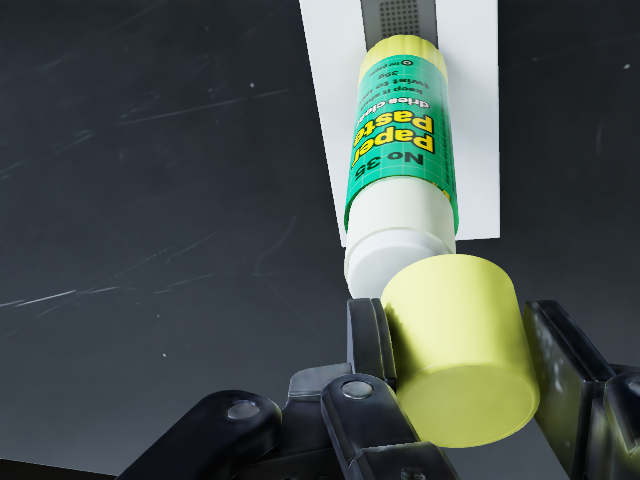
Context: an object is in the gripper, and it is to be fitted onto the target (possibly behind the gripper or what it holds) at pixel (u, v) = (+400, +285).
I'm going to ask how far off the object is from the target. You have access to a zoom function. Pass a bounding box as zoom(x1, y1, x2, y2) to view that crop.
zoom(240, 90, 630, 480)
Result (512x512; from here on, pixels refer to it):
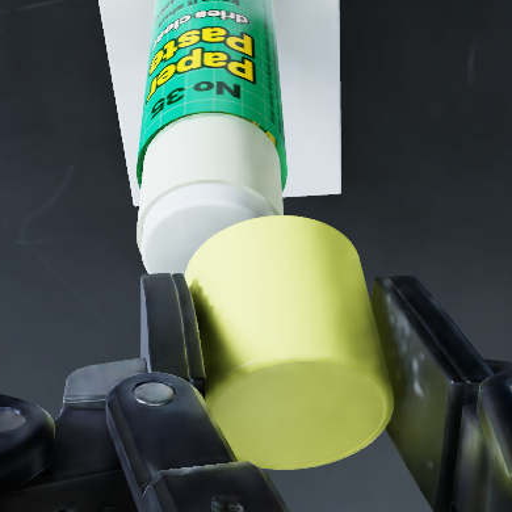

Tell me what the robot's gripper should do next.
Swing the object's rear end 5° left and 5° towards the camera, pivoting on its leading end. Shift the object 10.7 mm left. Then guide it straight on.

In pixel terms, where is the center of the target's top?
(210, 256)

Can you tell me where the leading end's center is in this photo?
(271, 278)

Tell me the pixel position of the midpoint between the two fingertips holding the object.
(274, 329)

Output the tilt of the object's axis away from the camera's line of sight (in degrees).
48°

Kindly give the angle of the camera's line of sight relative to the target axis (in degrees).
42°

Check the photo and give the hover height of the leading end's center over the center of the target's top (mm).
5.6 mm

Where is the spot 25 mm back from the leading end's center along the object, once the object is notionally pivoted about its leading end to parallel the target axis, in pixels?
(278, 388)

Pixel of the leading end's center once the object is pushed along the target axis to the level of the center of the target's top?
(270, 256)
